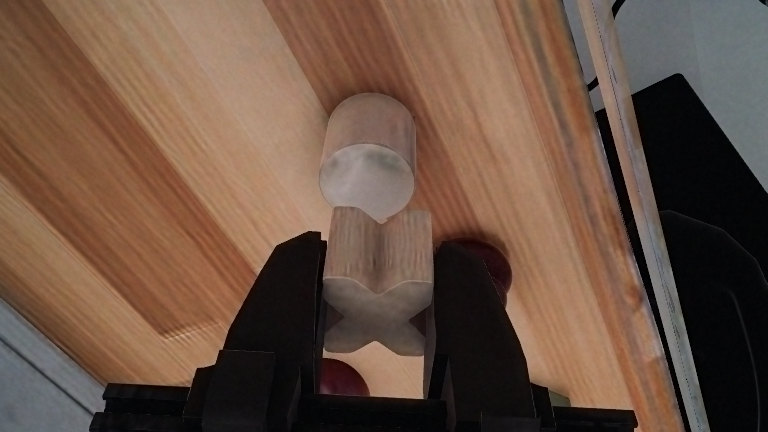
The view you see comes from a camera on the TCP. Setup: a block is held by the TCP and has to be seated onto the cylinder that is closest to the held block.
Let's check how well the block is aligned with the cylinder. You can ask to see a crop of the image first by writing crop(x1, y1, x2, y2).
crop(250, 90, 530, 370)
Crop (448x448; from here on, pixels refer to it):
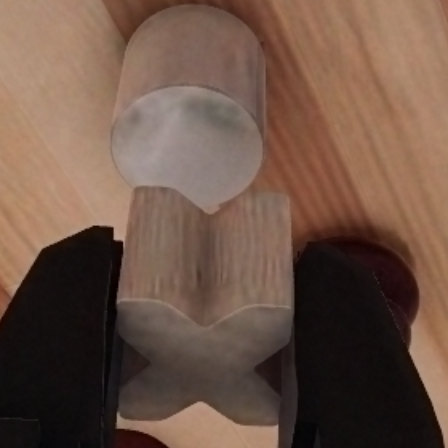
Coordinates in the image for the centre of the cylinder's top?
(187, 150)
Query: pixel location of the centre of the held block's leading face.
(207, 250)
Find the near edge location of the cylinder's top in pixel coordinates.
(191, 83)
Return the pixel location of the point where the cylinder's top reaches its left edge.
(108, 144)
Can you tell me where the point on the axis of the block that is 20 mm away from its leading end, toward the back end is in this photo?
(203, 344)
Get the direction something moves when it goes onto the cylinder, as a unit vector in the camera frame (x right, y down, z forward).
[0.03, -0.63, 0.78]
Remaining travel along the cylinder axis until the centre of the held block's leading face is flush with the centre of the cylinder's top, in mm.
31.8 mm
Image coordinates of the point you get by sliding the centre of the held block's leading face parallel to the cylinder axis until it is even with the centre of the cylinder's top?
(214, 133)
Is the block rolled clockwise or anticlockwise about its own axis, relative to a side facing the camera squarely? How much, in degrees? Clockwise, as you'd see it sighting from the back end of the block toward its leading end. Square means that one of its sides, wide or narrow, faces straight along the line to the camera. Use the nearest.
0 degrees
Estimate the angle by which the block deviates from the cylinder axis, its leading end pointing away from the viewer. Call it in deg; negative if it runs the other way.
0
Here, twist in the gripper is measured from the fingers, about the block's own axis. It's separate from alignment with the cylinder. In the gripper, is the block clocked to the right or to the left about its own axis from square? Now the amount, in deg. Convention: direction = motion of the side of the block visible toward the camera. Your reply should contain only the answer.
Left, 1 degree
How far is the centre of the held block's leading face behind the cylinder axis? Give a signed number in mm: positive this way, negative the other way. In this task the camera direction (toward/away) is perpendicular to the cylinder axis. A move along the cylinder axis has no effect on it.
-4.3
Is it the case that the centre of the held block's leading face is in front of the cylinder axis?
Yes
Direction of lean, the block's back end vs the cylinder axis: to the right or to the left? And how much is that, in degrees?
0 degrees
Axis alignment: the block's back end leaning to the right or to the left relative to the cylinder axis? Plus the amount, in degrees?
0 degrees
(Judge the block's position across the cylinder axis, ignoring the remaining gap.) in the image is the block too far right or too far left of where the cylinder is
too far right
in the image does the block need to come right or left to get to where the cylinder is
left
